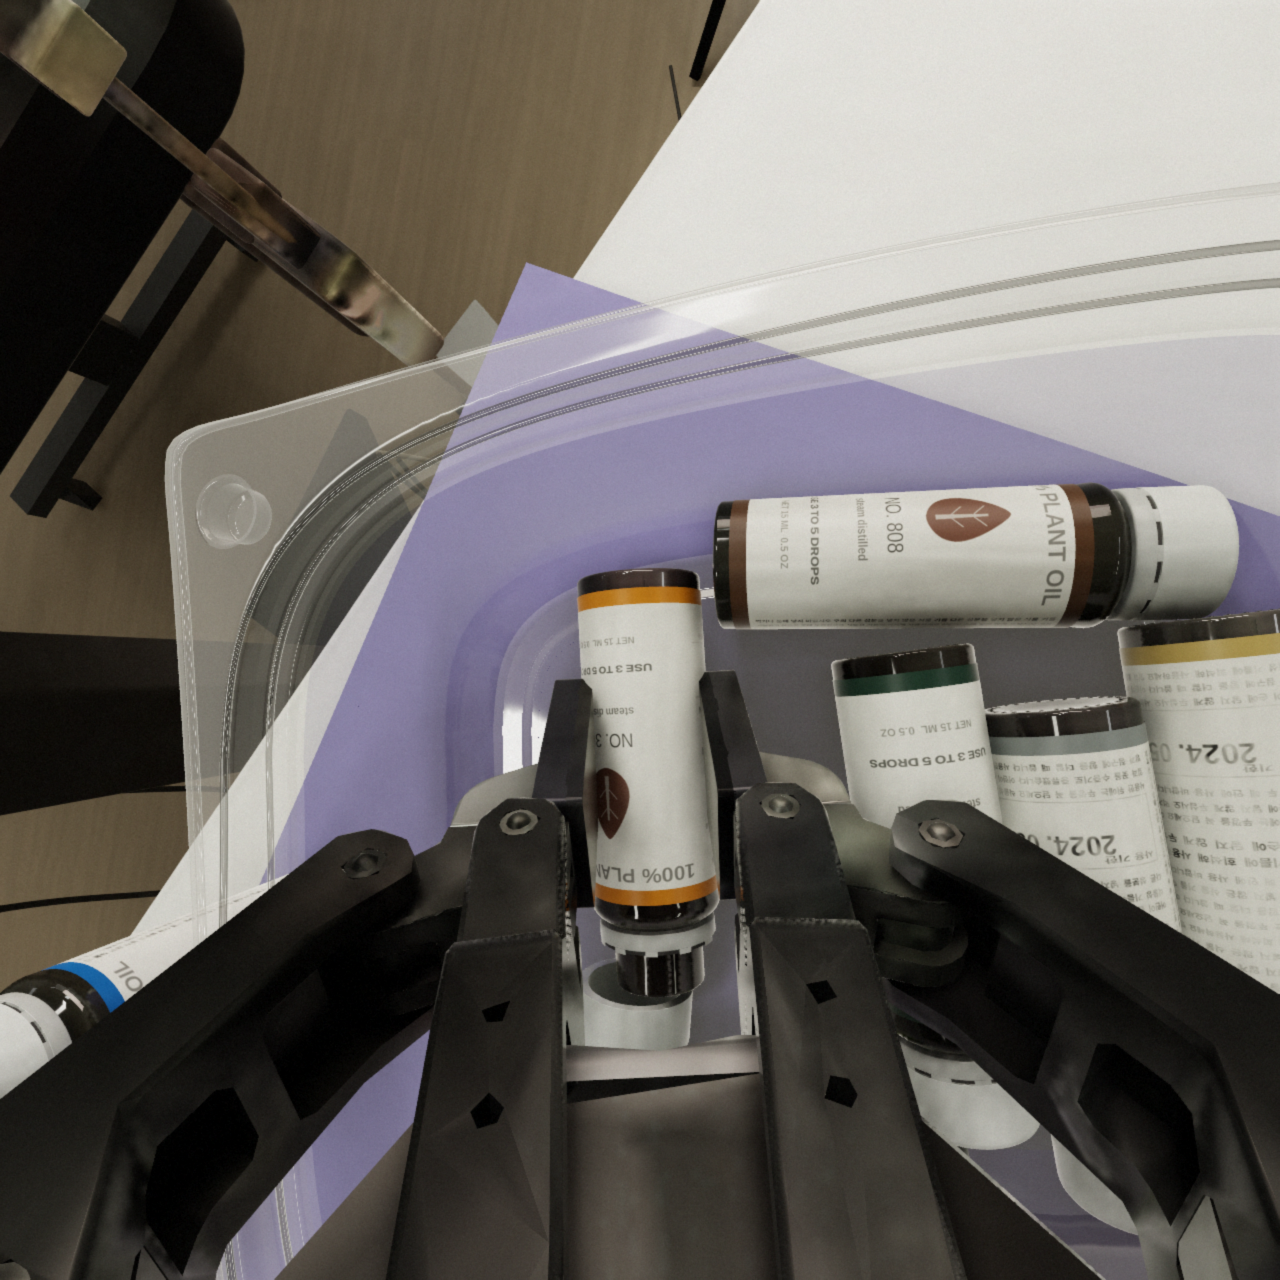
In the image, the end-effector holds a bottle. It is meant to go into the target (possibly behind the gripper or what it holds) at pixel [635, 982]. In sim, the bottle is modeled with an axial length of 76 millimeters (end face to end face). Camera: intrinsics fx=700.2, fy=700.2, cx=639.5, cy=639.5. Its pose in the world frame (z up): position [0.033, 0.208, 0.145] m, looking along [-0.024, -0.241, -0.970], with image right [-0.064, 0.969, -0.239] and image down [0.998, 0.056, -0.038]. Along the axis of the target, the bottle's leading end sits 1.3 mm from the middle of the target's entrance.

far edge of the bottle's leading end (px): (661, 960)
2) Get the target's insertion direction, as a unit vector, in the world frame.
[1.00, 0.00, 0.00]
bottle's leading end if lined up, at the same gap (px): (636, 975)
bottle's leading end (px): (660, 978)
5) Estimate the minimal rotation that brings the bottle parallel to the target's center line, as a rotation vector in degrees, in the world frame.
[0, 0, -7]
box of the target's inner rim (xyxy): [588, 961, 682, 1005]
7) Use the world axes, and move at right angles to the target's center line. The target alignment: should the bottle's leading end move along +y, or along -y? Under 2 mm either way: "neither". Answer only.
-y
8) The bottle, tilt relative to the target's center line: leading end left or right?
right
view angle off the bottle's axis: 67.6 degrees
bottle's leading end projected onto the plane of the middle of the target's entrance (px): (660, 985)
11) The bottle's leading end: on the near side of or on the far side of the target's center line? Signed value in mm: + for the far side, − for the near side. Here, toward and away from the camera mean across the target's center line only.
-0.5
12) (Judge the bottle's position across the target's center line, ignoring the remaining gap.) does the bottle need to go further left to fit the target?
yes
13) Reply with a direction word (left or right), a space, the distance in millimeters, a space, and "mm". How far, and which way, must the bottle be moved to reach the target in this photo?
left 4.7 mm
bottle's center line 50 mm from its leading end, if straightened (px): (677, 711)
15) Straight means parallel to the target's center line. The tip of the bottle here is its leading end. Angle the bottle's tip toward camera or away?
away
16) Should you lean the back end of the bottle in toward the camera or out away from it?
toward
